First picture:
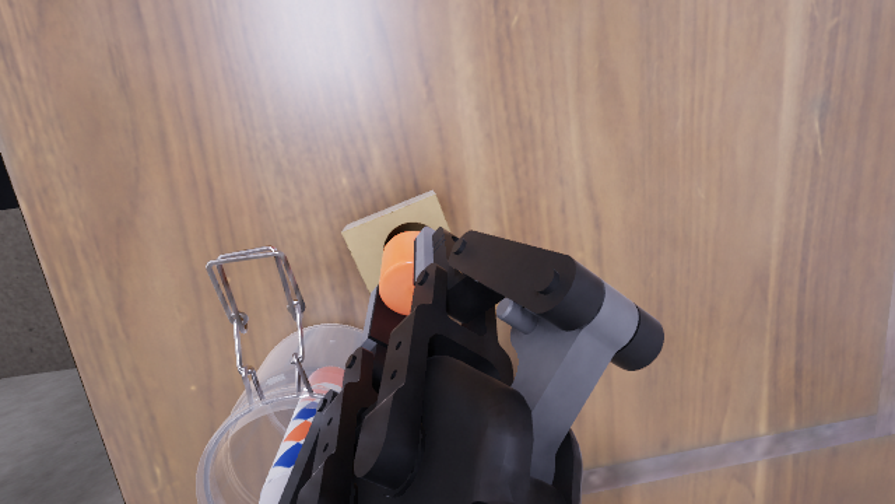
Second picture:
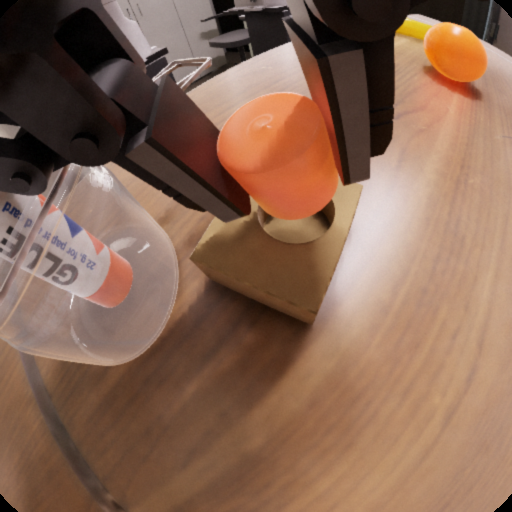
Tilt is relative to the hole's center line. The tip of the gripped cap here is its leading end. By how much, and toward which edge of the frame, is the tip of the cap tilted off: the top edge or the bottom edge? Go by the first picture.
17° toward the top edge
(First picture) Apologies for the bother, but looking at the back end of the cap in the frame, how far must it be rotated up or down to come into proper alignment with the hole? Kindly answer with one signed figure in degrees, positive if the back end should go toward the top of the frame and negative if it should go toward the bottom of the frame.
+17°
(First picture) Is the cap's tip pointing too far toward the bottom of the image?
No
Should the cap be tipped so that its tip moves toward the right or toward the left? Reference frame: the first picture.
Its tip should move toward the left.
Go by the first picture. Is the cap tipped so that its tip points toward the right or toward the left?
Its tip points toward the right.
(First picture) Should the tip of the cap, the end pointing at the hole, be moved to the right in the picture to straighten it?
No
